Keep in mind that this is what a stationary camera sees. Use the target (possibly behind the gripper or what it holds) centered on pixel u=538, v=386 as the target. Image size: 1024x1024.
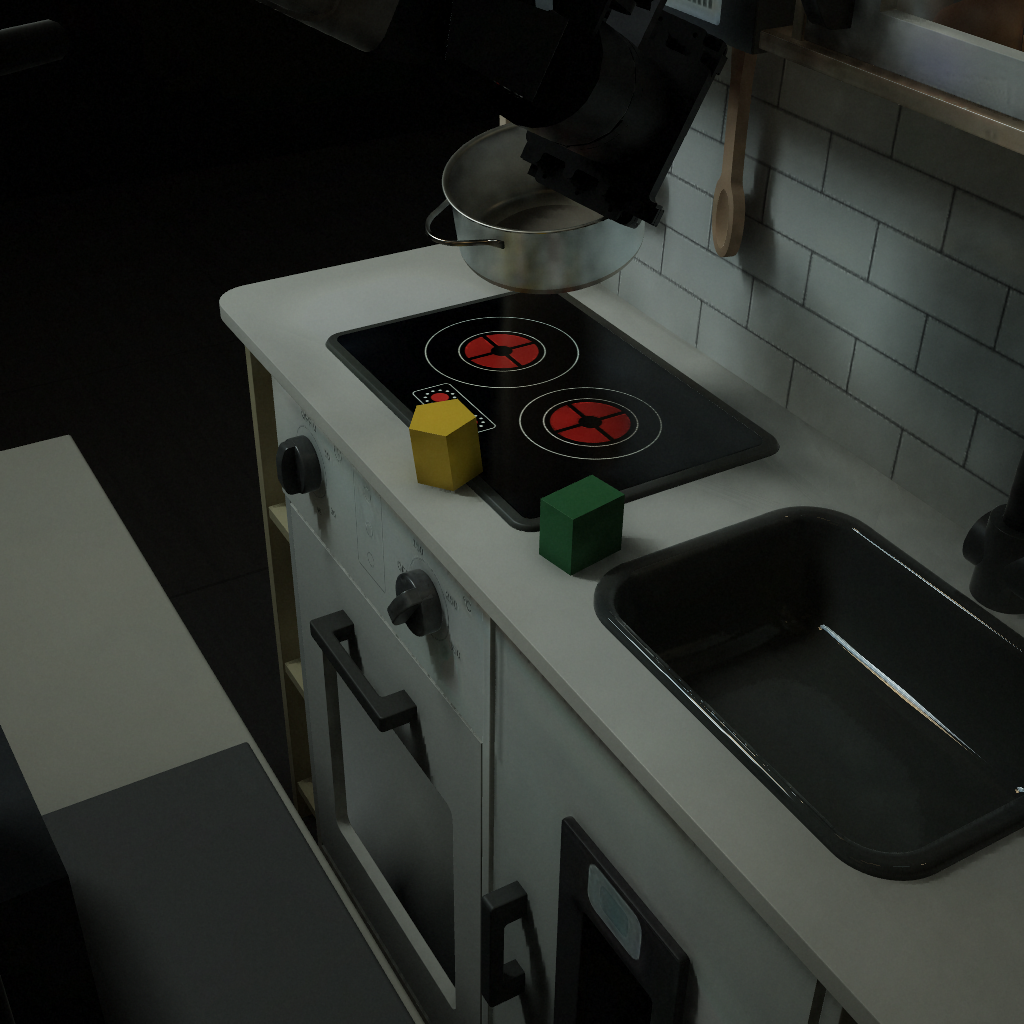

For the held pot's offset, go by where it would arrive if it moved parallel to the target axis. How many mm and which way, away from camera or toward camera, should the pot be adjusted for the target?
24.7 mm away from the camera.

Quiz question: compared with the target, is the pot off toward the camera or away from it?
Toward it

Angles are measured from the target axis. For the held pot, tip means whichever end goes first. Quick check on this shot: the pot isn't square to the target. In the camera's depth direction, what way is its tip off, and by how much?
Away from the camera, 12°

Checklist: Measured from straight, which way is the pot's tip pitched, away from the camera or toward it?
The tip is pitched 12° away from the camera.

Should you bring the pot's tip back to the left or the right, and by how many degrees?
The left, 5°

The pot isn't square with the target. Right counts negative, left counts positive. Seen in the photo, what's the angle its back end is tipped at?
5°
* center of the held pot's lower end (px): x=551, y=245
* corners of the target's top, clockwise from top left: x=333, y=336, x=546, y=285, x=769, y=441, x=526, y=520
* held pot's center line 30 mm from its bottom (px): x=548, y=202
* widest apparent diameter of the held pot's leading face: 164 px
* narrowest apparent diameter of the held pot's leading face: 96 px
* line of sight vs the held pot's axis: 55 degrees
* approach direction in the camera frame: [-0.01, 0.83, 0.56]
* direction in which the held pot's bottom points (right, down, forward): [0.09, 0.69, 0.72]

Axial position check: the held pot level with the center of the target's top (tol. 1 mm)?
no
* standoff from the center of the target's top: 110.8 mm
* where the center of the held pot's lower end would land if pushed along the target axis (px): x=546, y=404
